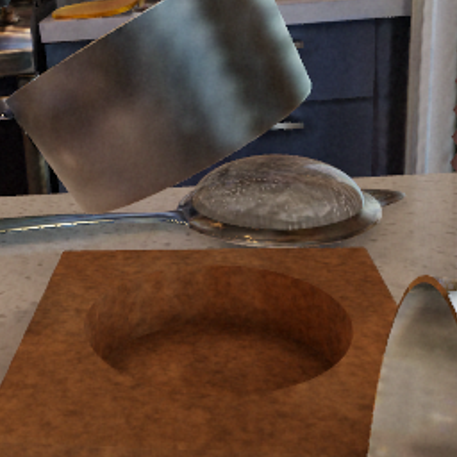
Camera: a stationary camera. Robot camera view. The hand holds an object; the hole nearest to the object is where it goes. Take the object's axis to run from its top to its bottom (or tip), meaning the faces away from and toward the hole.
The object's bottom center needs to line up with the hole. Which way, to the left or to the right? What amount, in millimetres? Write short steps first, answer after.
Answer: Bottom at x=194, y=150, hole at x=213, y=319
Gap along the axis ≈ 39.2 mm
Pushed straight in, it lands at x=201, y=325
Its miss has a component of 11.7 px to the left
Scale that way ≈ 4.68 px/mm
Offset = 11.7 / 4.68 = 2.5 mm
Answer: 2.5 mm right
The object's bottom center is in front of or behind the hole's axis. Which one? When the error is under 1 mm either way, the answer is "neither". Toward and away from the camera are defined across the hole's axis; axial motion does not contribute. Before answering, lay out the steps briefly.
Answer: Bottom at x=194, y=150, hole at x=213, y=319
Gap along the axis ≈ 39.2 mm
Pushed straight in, it lands at x=201, y=325
Its miss has a component of 6.9 px toward the viewer
Scale that way ≈ 2.26 px/mm
Offset = 6.9 / 2.26 = 3.1 mm
Answer: in front
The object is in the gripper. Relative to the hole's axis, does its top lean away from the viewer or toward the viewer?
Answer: away
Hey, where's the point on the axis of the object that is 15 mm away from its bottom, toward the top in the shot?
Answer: x=157, y=85
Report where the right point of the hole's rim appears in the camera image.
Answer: x=350, y=318
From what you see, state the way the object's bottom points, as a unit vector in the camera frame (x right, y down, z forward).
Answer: [0.50, 0.86, 0.08]
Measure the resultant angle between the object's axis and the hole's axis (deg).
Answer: 27
